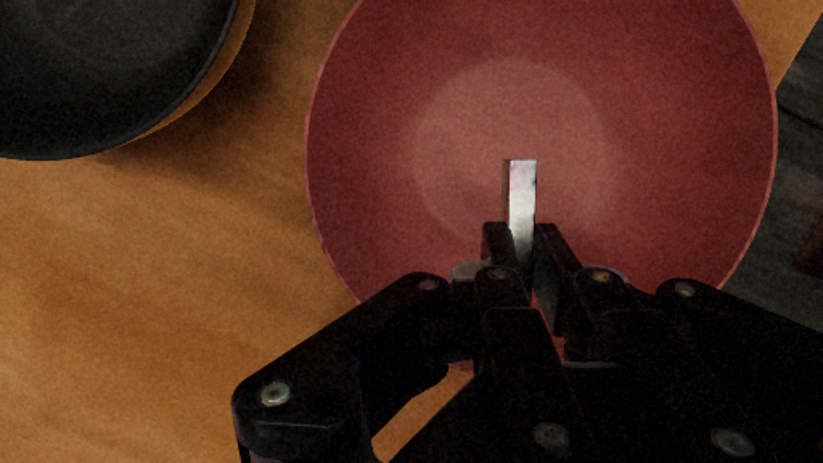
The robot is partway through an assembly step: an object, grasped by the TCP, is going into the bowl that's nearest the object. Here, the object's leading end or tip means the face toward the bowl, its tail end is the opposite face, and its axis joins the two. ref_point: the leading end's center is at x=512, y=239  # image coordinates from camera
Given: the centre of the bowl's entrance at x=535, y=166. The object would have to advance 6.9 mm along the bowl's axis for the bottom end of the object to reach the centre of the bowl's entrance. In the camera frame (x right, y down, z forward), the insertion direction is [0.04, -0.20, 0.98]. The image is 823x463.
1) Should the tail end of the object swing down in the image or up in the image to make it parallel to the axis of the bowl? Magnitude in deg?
3° down
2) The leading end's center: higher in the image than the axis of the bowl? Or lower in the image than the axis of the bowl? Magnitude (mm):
25.6 mm lower
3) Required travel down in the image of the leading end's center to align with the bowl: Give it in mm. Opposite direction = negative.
-25.6
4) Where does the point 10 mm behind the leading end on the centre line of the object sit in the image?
x=518, y=244
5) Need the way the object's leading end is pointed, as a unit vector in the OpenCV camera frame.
[0.00, -0.14, 0.99]
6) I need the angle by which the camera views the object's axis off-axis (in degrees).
15
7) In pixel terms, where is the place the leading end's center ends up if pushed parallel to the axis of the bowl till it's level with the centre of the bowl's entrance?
x=509, y=235
